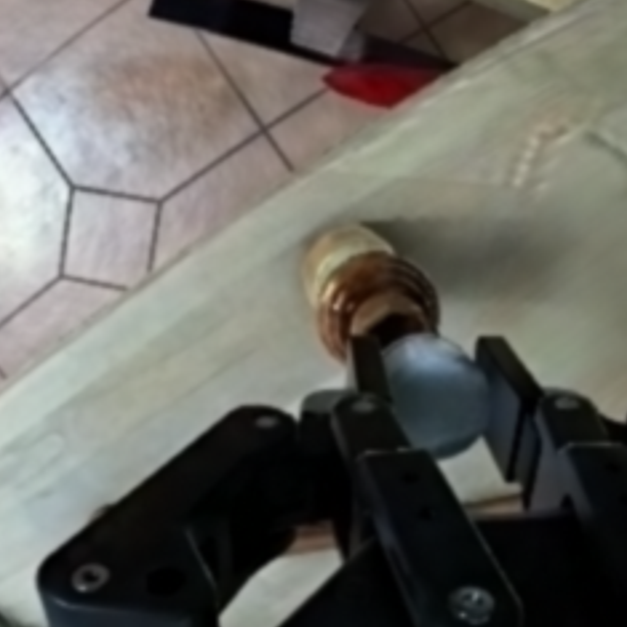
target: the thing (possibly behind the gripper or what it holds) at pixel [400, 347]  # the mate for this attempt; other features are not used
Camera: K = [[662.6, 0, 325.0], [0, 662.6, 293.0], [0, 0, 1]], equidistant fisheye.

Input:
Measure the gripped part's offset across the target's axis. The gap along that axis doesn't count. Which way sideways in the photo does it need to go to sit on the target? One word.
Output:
left
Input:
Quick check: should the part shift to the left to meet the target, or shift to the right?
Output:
It should shift to the left.
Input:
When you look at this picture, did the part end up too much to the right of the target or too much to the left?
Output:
right
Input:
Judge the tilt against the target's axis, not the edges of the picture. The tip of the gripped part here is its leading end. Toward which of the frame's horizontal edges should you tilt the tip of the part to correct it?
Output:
Toward the top edge
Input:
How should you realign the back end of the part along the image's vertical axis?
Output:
Tilt it down
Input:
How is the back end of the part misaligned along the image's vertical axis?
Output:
Tilted up
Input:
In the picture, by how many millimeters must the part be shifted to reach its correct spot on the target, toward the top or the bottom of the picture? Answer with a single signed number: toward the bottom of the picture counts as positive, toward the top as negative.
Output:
-6.9 mm
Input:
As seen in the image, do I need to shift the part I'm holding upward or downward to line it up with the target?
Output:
upward
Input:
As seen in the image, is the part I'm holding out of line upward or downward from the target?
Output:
downward
